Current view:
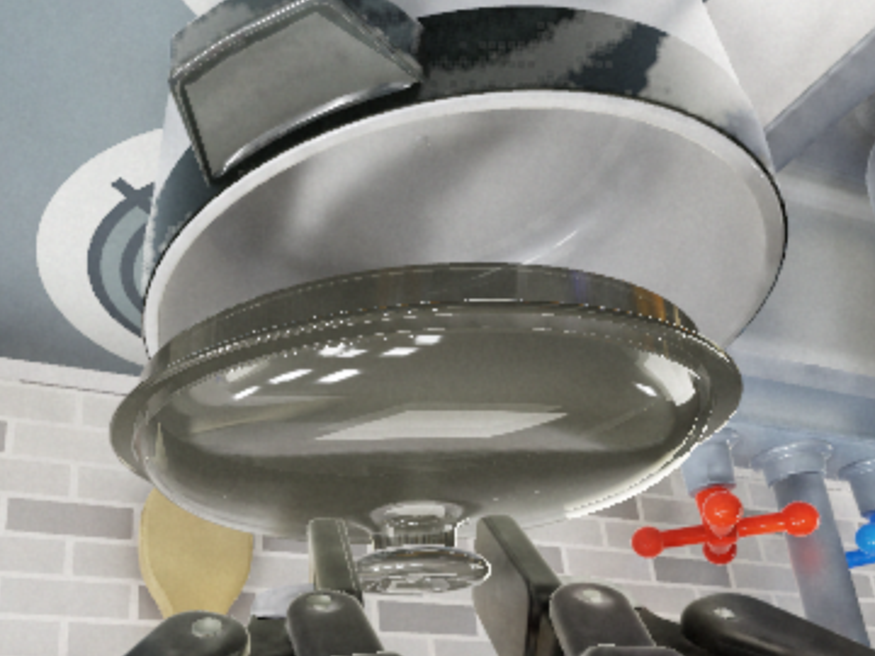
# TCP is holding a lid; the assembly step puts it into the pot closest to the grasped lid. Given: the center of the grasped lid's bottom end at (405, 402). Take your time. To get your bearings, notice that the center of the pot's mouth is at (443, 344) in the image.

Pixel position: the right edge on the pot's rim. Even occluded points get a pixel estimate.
(752, 301)
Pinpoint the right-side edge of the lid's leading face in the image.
(691, 374)
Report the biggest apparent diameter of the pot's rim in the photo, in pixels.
614 px
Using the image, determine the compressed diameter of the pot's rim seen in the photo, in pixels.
336 px
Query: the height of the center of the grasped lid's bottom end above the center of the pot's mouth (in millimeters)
10.0 mm
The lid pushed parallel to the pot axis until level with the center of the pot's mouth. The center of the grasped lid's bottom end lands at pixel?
(401, 361)
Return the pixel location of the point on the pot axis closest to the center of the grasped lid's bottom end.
(448, 386)
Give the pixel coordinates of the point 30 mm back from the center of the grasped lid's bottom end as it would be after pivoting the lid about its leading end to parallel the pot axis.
(417, 536)
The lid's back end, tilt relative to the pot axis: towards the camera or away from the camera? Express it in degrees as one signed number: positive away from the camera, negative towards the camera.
7
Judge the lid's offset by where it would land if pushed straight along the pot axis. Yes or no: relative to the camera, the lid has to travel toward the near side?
Yes
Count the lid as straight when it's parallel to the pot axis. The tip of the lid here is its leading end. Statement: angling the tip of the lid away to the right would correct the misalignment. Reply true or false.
false
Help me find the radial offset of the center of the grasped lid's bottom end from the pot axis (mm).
10.1 mm
